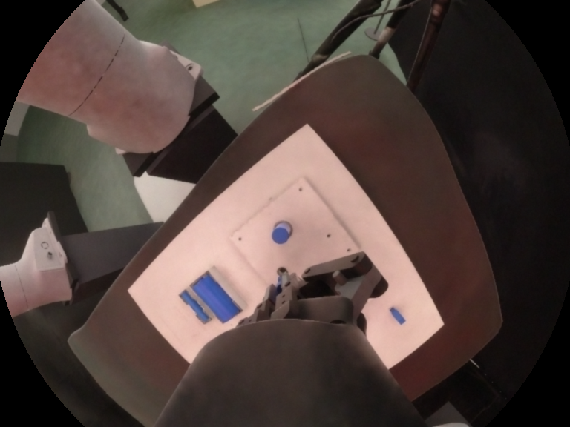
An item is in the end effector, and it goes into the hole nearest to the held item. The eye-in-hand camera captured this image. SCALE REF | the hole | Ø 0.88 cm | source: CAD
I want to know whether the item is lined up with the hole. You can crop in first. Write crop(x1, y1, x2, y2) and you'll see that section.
crop(230, 230, 330, 330)
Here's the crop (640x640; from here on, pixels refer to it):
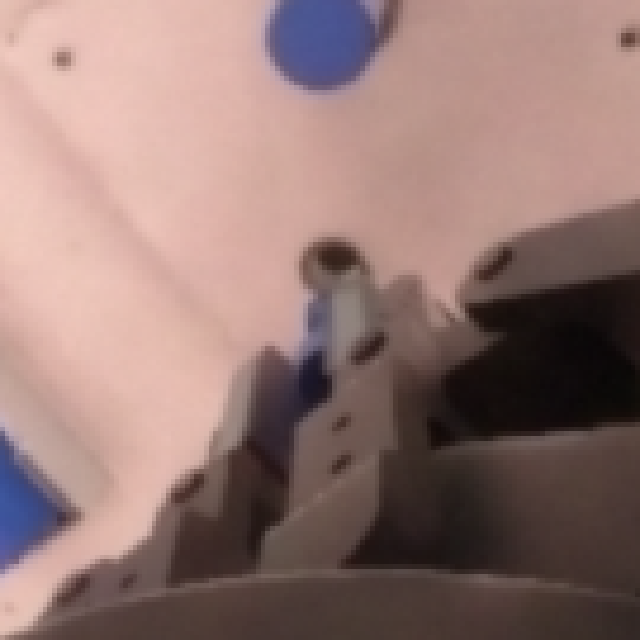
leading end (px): (330, 314)
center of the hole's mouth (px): (334, 269)
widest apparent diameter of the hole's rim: 48 px
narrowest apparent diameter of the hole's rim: 45 px
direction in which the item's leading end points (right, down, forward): [-0.06, -0.04, 1.00]

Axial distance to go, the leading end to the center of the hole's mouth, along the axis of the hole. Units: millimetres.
Unclear from this far: about 20 to 44 mm. A closer look would settle it.
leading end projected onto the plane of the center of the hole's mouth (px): (339, 268)
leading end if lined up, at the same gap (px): (325, 315)

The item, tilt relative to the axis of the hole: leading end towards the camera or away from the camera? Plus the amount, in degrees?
Can't tell exactly from this view: probably between 60° towards and 15° away. A closer look or another angle would help.

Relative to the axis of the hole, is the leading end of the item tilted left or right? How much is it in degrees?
Can't tell exactly from this view: probably between 46° left and 29° right. I'd look again from closer, or from another side.
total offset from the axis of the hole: 0.8 mm
